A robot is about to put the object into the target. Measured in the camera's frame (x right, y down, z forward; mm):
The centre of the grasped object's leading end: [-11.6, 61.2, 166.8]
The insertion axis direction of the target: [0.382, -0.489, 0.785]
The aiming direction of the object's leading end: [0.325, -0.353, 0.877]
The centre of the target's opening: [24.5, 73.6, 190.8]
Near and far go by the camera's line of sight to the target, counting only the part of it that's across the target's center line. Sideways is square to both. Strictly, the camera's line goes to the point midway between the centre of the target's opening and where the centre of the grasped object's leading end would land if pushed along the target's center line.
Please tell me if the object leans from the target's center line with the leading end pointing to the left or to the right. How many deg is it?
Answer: 0.7° left

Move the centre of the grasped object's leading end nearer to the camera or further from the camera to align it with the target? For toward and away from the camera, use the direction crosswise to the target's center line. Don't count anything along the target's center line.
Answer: further

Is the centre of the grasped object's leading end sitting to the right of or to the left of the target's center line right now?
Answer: left

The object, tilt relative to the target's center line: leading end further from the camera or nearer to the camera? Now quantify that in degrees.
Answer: 10.0° further
